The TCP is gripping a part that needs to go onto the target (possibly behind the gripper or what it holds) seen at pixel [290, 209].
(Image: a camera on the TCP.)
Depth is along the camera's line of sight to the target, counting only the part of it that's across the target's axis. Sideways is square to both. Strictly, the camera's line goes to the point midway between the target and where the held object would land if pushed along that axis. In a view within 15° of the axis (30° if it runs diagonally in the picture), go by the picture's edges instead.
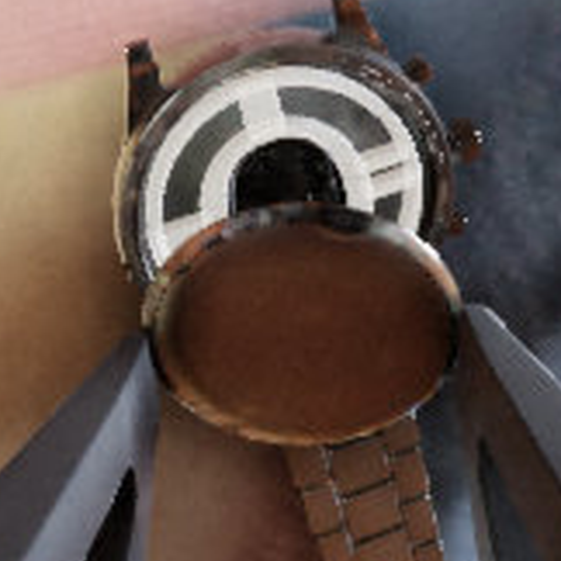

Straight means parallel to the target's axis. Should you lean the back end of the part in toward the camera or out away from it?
toward
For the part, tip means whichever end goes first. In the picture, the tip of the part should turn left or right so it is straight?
left
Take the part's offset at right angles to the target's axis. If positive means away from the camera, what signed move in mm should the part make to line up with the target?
-11.8 mm
